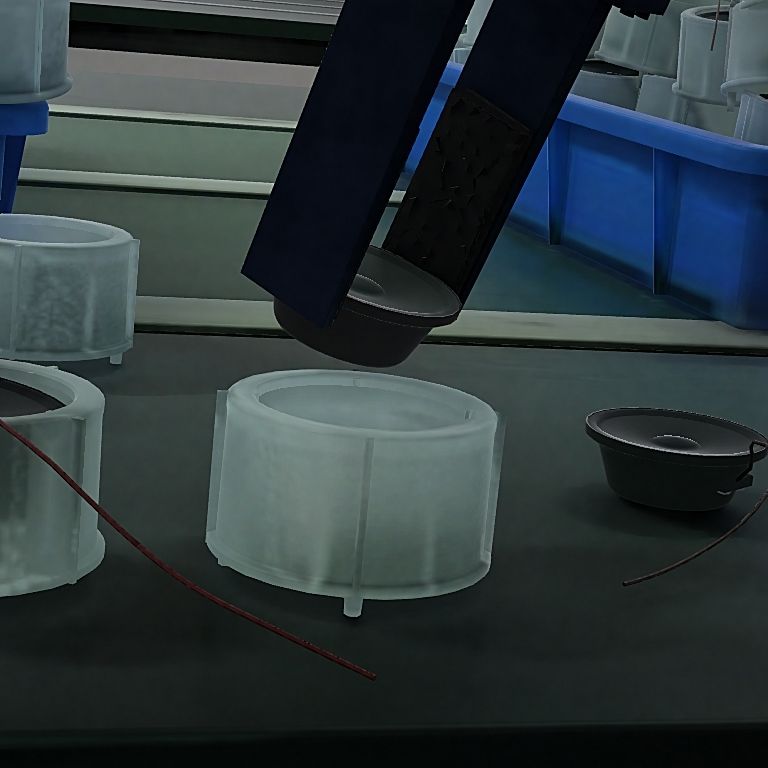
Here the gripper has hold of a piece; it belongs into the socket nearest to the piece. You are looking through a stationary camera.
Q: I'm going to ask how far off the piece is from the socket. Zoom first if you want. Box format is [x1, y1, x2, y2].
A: [120, 200, 550, 630]
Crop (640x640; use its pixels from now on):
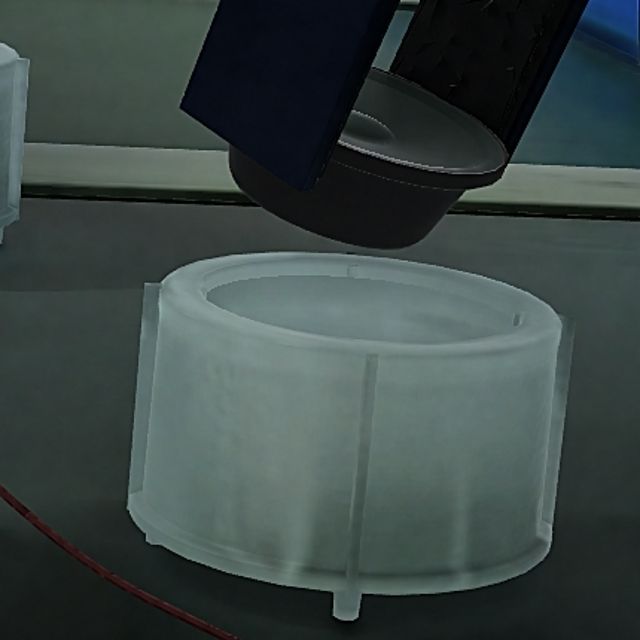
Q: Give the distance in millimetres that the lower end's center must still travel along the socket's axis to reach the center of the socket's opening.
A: 6.0 mm
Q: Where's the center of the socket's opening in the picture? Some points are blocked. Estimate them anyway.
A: (361, 298)
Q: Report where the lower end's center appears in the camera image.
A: (323, 210)
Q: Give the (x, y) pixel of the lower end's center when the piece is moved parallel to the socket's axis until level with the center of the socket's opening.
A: (319, 245)
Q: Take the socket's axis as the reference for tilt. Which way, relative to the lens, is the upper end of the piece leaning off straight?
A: Toward the lens
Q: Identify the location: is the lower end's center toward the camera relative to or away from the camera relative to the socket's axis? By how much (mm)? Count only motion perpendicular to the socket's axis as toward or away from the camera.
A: 35.2 mm away
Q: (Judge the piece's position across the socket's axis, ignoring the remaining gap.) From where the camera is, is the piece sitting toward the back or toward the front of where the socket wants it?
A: back
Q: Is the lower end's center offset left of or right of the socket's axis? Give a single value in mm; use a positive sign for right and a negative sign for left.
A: -7.5
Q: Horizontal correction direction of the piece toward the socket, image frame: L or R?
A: R
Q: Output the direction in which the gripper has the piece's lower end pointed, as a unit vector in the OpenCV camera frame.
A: [-0.34, 0.88, 0.32]
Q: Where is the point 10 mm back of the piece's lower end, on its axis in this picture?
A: (343, 156)
